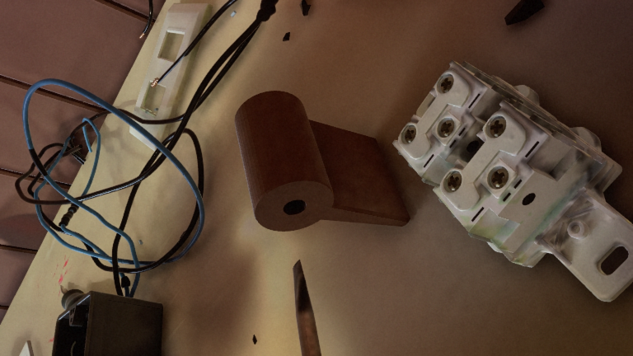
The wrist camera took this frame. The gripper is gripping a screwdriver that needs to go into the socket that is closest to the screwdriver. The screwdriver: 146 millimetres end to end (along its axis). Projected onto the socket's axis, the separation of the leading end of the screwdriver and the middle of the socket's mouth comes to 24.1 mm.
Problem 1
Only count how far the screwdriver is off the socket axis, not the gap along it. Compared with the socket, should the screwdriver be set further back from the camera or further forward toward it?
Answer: Further back
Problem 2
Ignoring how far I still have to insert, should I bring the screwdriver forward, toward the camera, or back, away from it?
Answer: I should bring it back.
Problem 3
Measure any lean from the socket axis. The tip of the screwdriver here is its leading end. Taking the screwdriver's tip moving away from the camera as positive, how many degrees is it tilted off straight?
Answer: 15°
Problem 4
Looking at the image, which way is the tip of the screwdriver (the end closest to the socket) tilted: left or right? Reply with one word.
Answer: right
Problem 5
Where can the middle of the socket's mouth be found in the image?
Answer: [294, 207]
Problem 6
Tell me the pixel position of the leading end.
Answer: [296, 263]
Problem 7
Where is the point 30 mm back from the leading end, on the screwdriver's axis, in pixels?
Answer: [310, 349]
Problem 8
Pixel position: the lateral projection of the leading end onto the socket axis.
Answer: [312, 270]
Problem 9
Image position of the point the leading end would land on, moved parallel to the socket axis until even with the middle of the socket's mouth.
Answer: [279, 199]
